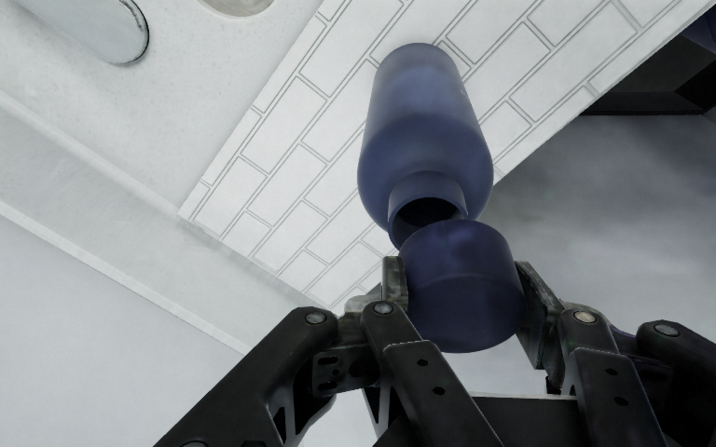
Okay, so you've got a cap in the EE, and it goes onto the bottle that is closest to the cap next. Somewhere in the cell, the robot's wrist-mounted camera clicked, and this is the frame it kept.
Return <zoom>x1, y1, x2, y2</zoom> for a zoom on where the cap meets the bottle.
<zoom>330, 120, 580, 370</zoom>
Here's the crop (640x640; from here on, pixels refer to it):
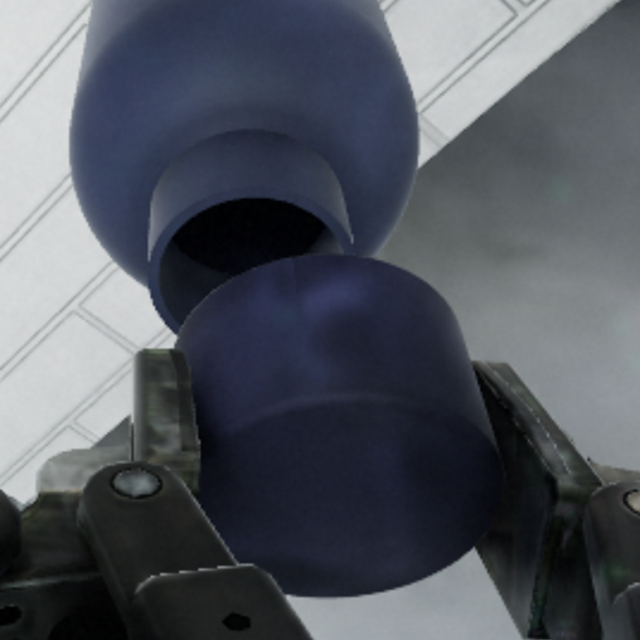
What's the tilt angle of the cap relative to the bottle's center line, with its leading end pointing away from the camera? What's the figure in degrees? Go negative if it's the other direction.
-7
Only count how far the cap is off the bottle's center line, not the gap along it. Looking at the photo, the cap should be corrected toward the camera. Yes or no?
No
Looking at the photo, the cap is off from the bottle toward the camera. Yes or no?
Yes
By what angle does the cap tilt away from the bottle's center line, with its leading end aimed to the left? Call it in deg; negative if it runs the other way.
+1
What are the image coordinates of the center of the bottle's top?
(251, 278)
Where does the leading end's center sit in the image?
(314, 359)
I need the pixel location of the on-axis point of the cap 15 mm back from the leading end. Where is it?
(326, 436)
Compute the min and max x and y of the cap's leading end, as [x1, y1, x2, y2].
[171, 250, 461, 453]
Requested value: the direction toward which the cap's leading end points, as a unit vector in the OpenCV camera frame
[0.04, -0.65, 0.76]
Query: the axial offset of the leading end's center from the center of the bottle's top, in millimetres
31.2 mm
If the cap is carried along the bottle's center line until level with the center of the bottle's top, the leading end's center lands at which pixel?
(297, 246)
